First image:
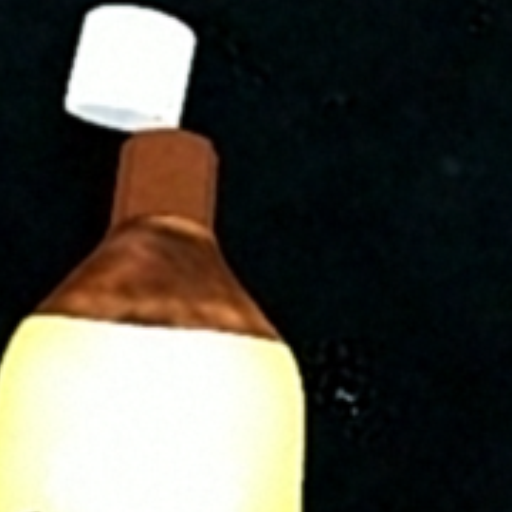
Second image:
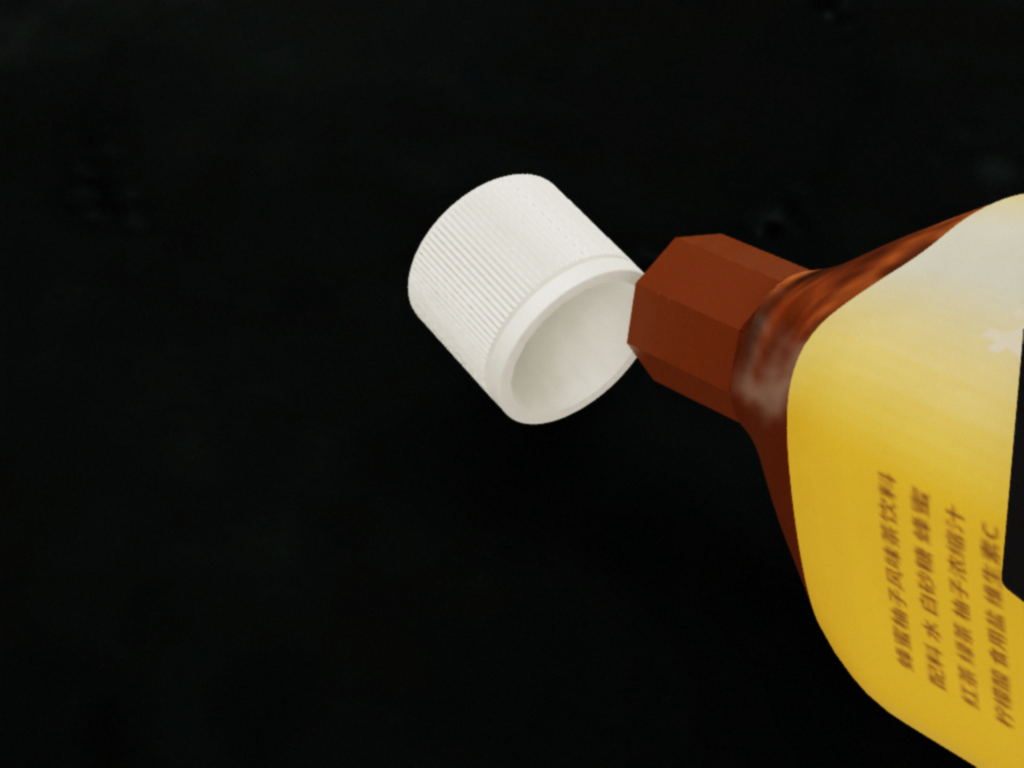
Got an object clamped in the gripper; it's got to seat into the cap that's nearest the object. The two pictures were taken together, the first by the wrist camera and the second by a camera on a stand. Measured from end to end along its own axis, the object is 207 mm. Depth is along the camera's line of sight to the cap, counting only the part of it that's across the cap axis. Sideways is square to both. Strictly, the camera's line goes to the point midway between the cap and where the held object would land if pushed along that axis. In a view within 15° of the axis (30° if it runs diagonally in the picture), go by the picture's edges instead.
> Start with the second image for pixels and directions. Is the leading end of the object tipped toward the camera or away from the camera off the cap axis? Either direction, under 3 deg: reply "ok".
away
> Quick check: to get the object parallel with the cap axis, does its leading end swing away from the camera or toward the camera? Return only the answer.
toward
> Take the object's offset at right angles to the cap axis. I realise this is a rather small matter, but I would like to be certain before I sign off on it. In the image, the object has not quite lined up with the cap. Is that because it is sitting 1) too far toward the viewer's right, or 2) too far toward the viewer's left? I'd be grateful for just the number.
1
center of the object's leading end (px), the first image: (170, 151)
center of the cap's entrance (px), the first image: (120, 118)
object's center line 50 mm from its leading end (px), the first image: (149, 355)
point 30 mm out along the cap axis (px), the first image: (96, 234)
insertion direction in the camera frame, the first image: [0.19, -0.98, 0.11]
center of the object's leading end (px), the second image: (687, 306)
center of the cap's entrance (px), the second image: (579, 348)
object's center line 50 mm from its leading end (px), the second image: (943, 422)
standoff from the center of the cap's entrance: 7.0 mm
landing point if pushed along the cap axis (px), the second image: (657, 278)
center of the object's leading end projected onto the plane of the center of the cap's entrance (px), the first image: (175, 124)
